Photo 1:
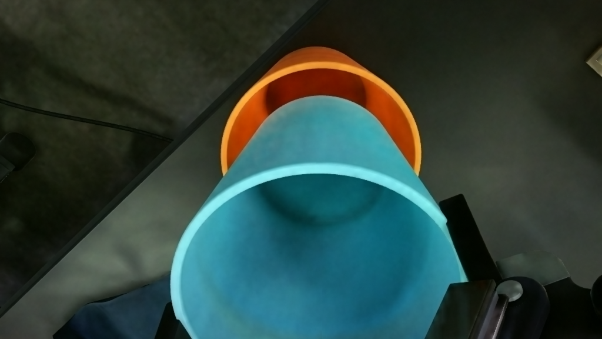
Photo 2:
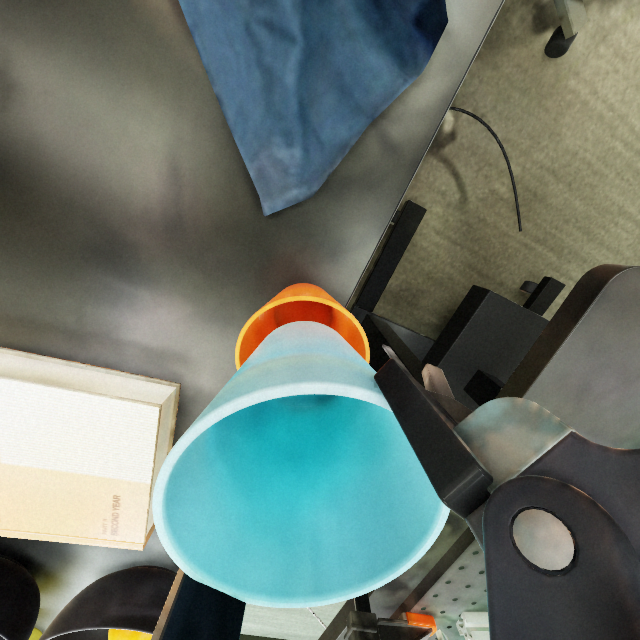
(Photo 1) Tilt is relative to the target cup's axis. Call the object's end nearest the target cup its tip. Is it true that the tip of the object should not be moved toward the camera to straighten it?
Yes
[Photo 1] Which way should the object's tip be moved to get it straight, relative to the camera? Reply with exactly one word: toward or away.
away
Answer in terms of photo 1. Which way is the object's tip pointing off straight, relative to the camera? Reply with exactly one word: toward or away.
toward
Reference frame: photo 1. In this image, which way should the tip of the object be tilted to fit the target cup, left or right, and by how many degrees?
Left, 2.4 degrees
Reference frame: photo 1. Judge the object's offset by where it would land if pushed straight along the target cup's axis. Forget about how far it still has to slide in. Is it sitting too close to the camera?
Yes
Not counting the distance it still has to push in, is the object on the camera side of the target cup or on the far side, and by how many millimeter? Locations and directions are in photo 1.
On the camera side, 1 mm.
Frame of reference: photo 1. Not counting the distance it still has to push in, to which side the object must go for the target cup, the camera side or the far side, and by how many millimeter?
To the far side, 1 mm.
